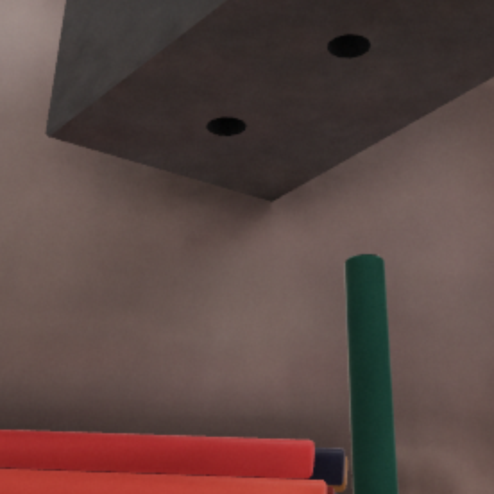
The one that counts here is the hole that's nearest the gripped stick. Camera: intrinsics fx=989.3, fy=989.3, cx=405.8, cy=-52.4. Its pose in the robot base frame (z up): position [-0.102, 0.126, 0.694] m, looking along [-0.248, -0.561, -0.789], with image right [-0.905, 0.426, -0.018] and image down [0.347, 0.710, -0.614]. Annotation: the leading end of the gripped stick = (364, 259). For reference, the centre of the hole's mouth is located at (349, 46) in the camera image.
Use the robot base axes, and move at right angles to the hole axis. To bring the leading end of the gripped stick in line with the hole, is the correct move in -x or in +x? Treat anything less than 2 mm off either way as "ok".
ok

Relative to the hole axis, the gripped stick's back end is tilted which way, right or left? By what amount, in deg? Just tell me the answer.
Left, 1°

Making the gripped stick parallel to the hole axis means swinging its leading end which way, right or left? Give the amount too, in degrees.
Left, 1°

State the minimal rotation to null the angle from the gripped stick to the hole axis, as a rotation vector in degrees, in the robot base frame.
[5, -2, 1]

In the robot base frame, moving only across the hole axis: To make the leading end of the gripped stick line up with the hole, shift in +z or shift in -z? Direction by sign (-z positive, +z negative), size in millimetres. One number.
-0.2

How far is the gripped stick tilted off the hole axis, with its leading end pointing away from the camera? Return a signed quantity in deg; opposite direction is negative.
-5

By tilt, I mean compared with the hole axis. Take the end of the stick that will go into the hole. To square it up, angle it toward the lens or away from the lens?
Away from the lens

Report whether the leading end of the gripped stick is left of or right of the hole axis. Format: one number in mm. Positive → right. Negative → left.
0.3

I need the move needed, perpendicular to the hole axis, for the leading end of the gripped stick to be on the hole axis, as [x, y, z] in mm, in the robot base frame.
[0.3, -0.1, 0.2]

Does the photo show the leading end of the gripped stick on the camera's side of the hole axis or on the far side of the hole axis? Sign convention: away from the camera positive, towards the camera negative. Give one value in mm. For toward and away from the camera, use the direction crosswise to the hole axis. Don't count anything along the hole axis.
0.2
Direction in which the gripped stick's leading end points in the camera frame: [-0.07, -0.84, 0.54]
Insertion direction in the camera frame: [-0.08, -0.79, 0.61]

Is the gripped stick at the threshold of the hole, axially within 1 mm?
No
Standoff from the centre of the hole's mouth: 31.2 mm
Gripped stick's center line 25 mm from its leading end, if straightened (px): (377, 482)
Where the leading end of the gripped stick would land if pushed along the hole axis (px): (351, 47)
